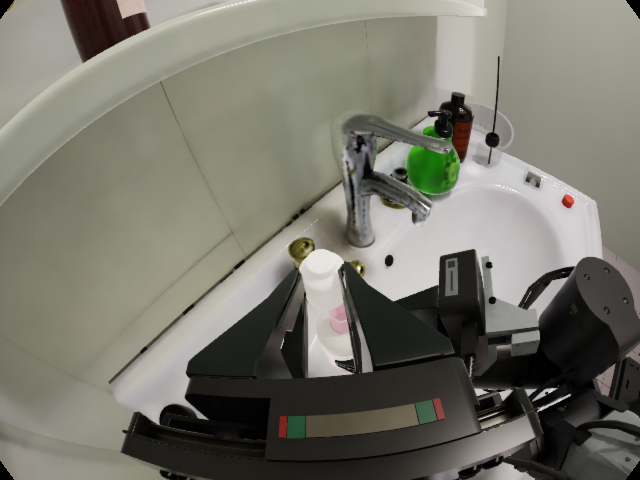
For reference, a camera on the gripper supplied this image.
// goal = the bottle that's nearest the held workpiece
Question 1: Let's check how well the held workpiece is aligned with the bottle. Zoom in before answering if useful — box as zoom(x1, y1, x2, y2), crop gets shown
zoom(270, 230, 400, 360)
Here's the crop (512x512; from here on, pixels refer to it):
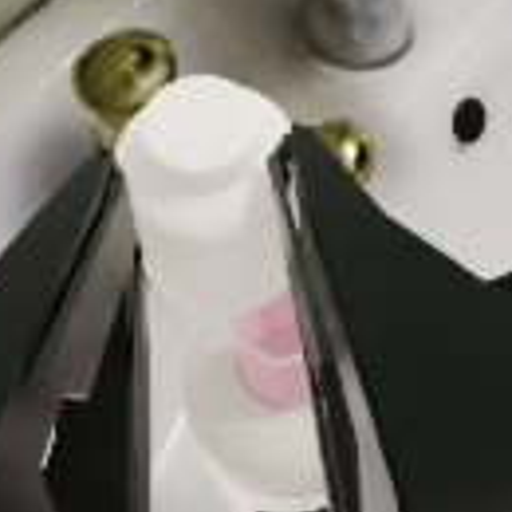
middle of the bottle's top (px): (282, 317)
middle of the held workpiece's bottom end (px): (223, 239)
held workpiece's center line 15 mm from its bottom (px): (210, 184)
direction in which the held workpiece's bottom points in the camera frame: [0.13, 0.63, 0.77]
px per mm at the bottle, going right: 6.0
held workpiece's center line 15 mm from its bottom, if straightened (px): (209, 183)
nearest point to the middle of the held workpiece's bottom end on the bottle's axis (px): (265, 218)
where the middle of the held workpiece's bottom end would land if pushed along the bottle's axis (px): (246, 336)

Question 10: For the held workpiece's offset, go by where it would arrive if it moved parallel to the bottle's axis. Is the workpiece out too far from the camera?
No

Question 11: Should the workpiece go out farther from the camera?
Yes

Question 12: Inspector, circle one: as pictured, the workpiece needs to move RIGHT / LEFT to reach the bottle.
Right

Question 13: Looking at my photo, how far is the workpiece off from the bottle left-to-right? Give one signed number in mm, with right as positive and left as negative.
-6.5 mm
